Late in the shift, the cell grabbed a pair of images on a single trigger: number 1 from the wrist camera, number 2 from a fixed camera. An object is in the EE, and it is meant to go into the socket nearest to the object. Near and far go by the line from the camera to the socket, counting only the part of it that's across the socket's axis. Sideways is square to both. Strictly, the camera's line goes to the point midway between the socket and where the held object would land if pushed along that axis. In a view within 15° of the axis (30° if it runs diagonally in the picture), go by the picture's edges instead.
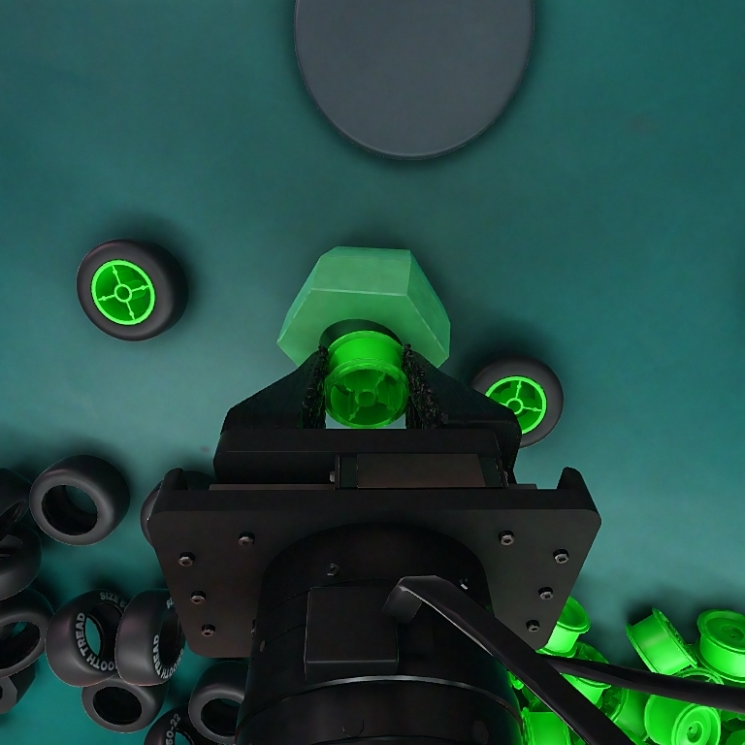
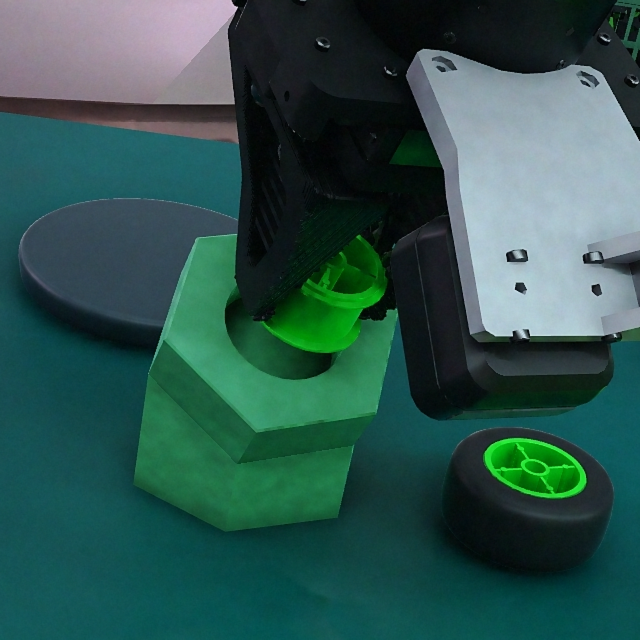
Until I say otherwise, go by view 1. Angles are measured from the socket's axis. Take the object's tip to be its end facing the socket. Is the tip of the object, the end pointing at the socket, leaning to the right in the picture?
No
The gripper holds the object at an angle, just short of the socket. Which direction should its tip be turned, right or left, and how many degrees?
Right, 7.7 degrees
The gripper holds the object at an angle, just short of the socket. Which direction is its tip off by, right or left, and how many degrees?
Left, 7.7 degrees
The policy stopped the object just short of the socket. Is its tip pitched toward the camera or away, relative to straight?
Its tip is pitched away from the camera.
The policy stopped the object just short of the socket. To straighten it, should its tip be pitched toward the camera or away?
Its tip should be pitched toward the camera.
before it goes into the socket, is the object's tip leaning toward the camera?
no
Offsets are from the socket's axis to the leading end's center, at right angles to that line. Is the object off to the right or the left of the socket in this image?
The right
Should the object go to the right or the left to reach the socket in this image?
The left
